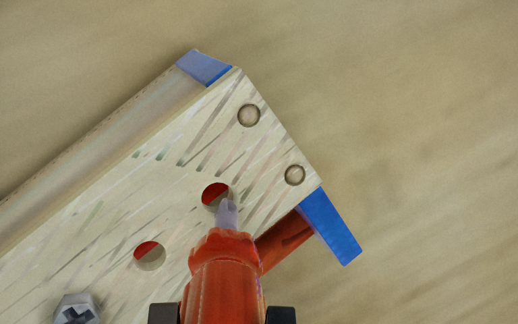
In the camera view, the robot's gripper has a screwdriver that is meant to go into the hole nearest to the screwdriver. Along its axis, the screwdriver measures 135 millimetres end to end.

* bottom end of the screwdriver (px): x=226, y=202
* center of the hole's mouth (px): x=217, y=197
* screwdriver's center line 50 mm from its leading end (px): x=226, y=252
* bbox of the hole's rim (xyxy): [201, 182, 232, 213]
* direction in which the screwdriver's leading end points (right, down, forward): [-0.05, -0.28, 0.96]
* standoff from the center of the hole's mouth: 8.7 mm
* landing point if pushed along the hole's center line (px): x=222, y=196

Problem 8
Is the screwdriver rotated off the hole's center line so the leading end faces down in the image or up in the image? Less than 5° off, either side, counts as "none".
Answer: none

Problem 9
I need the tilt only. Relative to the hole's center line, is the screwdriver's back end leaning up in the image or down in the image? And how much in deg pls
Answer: down, 0.9°

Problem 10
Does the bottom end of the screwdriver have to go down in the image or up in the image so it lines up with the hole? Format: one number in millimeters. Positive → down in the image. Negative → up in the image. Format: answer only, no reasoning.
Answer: 0.5

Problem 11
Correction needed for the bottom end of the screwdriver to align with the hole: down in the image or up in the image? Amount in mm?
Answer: down, 0.5 mm

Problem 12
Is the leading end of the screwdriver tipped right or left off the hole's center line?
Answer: right

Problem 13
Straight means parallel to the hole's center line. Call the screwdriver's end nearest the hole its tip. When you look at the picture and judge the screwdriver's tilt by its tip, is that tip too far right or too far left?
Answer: The tip is too far right.

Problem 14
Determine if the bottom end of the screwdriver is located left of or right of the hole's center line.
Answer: right
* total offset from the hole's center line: 2.3 mm
